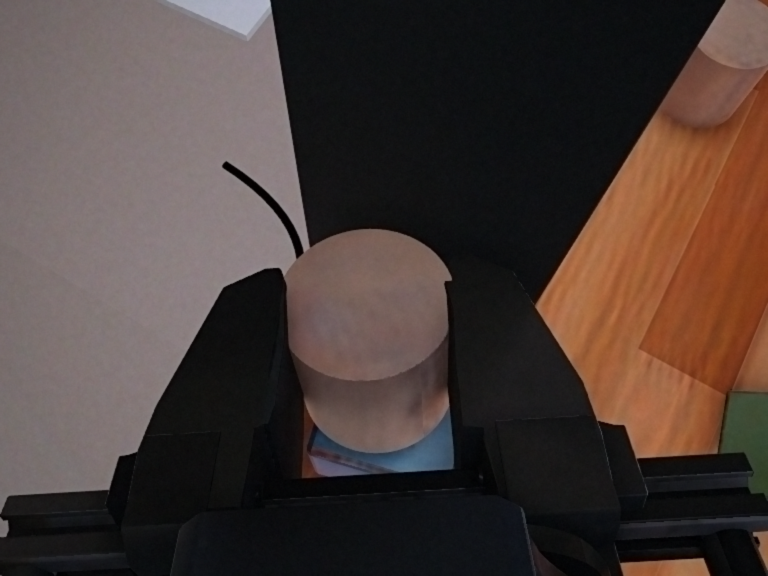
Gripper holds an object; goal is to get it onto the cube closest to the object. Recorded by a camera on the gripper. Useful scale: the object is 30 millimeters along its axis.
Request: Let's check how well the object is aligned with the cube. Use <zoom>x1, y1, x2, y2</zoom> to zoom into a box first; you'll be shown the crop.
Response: <zoom>230, 236, 570, 576</zoom>
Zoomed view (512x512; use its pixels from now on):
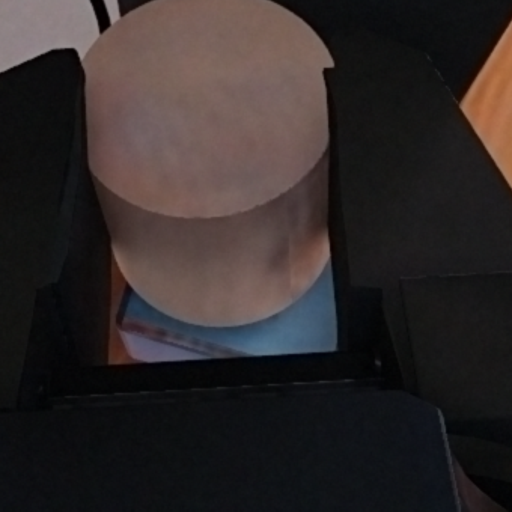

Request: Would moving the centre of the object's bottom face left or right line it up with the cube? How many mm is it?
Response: Right, 4.1 mm

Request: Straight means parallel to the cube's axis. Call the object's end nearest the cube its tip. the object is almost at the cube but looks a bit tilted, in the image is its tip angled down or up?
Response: its tip is angled down.

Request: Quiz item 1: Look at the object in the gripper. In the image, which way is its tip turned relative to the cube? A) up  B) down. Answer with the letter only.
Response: B

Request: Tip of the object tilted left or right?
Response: Right

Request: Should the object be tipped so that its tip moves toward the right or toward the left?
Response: Its tip should move toward the left.

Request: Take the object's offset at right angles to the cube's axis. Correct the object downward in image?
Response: Yes

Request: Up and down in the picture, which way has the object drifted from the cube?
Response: Up
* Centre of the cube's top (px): (252, 248)
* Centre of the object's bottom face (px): (223, 220)
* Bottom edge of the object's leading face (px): (220, 327)
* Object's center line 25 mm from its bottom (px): (207, 118)
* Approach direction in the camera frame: [-0.03, 0.37, 0.93]
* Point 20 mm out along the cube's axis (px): (260, 209)
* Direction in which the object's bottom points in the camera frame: [0.06, 0.56, 0.83]

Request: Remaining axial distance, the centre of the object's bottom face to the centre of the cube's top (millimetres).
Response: Hard to tell from nearly end-on: about 0 to 14 mm. A side view would settle it.
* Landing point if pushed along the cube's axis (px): (222, 232)
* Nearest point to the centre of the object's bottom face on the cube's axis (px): (255, 237)
